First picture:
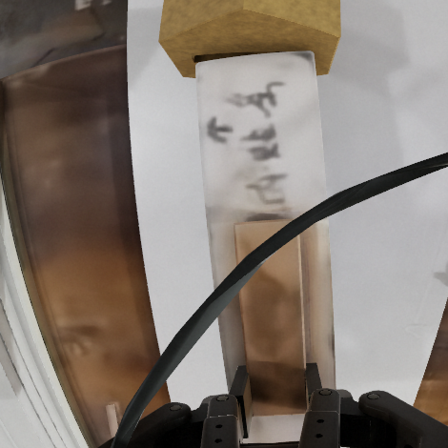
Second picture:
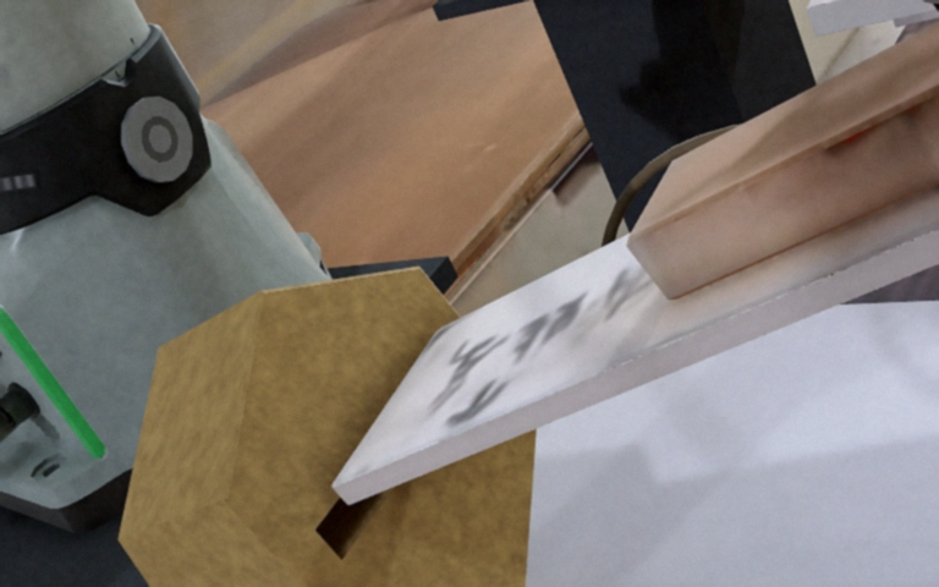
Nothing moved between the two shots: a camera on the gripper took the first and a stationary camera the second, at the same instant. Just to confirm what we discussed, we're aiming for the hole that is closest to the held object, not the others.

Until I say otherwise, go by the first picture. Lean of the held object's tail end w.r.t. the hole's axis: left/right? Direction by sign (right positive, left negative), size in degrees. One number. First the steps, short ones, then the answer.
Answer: Leading end at [254, 56]
50 mm back along its center line: [260, 144]
If it were straight, that would be at [251, 144]
The difference has a component of 8.6 px right
At about 2.08 px/mm, that's 8.6 / 2.08 = 4.1 mm
Its tail end leans asin(4.1 / 50) = 5° that way, so its leading end points left
Answer: 5
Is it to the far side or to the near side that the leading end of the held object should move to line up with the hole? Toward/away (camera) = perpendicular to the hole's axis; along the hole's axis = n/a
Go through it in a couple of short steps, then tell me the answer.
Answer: The first picture: leading end at [254, 56], hole at [251, 55]
The second picture: leading end at [393, 412], hole at [398, 450]
Let g be the gap along the axis, d the offset away from the first picture's camera, and s the offset to the right in the first picture
s ≈ 1.5 mm
In the first picture it looks 0.3 mm out along the axis: 0.89 g + 0.45 d = 0.3
In the second picture it looks -8.5 mm across the axis (down is positive): 0.93 d - 0.37 s = -8.5
Solving: g = 4.7 mm, d = -8.5 mm
Answer: far side
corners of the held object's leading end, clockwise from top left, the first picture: [195, 61], [313, 50], [312, 55], [198, 65]
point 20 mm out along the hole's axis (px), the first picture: [250, 87]
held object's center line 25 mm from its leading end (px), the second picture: [467, 378]
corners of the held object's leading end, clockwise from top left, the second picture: [436, 329], [450, 346], [343, 506], [327, 489]
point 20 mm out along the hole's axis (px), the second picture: [454, 430]
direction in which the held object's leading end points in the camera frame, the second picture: [-0.69, 0.35, 0.64]
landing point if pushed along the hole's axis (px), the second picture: [380, 417]
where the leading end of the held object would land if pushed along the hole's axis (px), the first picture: [254, 48]
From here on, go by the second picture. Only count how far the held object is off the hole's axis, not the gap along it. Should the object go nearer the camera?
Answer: No
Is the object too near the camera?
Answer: Yes
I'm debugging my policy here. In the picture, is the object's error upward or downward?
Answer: Upward
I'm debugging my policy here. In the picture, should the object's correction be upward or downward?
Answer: Downward
